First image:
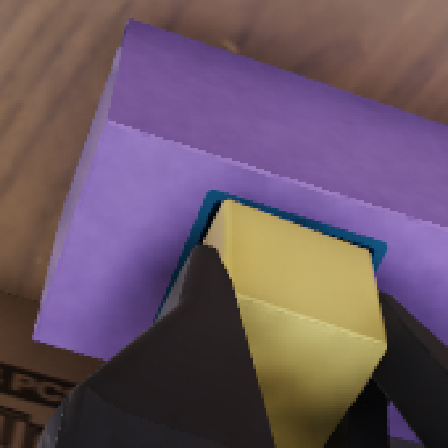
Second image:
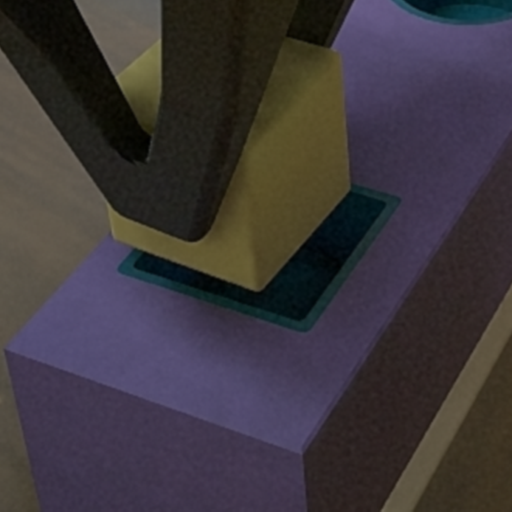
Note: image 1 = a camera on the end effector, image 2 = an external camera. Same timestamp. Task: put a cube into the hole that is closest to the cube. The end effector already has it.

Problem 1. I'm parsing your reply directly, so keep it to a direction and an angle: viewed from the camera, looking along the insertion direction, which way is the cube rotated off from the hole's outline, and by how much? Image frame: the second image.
clockwise 4°

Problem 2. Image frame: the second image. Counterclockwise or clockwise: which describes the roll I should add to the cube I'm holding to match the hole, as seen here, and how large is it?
Counterclockwise, 4°.

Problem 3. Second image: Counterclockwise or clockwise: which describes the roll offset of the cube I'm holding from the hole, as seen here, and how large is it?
Clockwise, 4°.

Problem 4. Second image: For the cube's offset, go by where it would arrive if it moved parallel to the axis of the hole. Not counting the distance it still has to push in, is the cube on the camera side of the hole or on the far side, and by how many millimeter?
On the far side, 0.7 mm.

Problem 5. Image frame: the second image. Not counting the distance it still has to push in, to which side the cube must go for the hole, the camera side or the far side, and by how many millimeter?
To the camera side, 0.7 mm.

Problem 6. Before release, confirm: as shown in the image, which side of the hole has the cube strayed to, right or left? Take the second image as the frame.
Left

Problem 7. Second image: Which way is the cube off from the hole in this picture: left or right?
left

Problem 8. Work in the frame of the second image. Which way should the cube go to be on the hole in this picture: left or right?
right
